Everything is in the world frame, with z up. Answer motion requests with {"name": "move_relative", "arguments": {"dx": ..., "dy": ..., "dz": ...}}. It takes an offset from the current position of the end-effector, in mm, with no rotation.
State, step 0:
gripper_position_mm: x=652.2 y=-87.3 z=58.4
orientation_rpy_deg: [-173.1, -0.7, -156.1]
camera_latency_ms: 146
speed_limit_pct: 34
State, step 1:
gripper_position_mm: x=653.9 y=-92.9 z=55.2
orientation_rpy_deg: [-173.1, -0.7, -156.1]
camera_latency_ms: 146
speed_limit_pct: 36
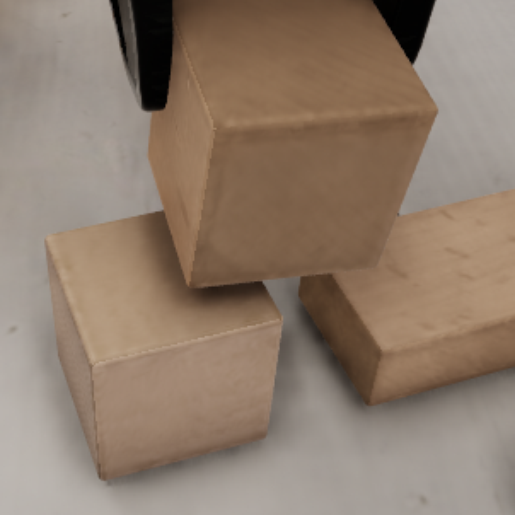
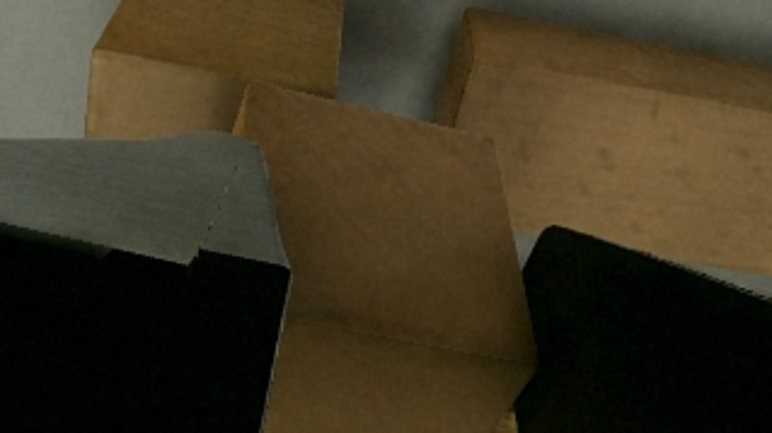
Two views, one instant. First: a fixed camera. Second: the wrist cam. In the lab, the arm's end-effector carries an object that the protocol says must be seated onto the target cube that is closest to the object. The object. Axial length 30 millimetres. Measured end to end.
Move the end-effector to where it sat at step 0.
{"name": "move_relative", "arguments": {"dx": -1.7, "dy": 5.6, "dz": 3.2}}
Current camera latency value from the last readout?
146 ms
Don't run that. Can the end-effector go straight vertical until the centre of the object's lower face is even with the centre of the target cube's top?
{"name": "move_relative", "arguments": {"dx": 0.0, "dy": 0.0, "dz": -4.7}}
